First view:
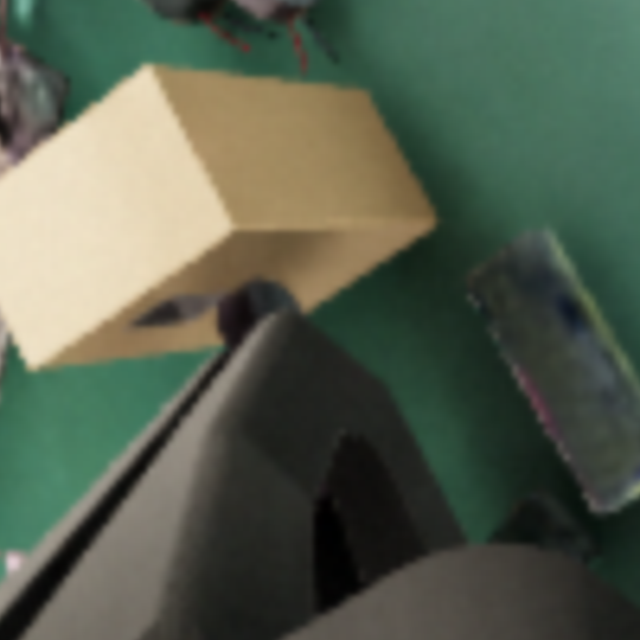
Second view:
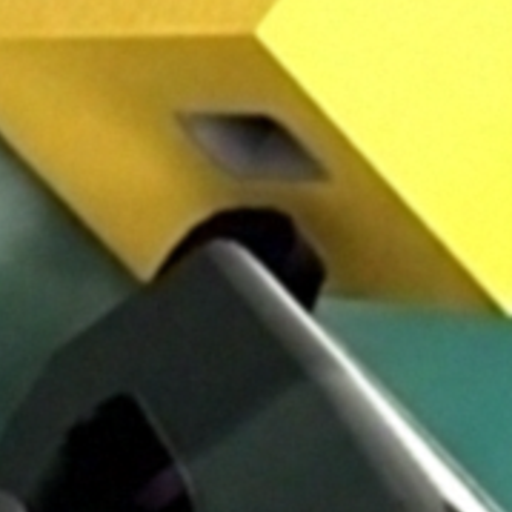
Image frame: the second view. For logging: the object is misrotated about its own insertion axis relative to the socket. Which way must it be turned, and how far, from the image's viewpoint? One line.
counterclockwise 7 degrees
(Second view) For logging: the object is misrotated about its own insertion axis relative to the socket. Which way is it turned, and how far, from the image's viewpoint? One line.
clockwise 7 degrees
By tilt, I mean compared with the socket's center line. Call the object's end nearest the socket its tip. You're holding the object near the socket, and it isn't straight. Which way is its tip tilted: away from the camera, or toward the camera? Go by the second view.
away
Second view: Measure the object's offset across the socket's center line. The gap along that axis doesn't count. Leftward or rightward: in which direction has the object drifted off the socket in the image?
Rightward
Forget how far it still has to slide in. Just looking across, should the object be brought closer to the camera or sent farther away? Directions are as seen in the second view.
closer
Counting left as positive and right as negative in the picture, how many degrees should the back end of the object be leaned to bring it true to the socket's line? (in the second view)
3°
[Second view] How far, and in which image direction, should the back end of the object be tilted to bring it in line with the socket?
3° to the left
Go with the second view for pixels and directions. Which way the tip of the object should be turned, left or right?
It should be turned to the right.
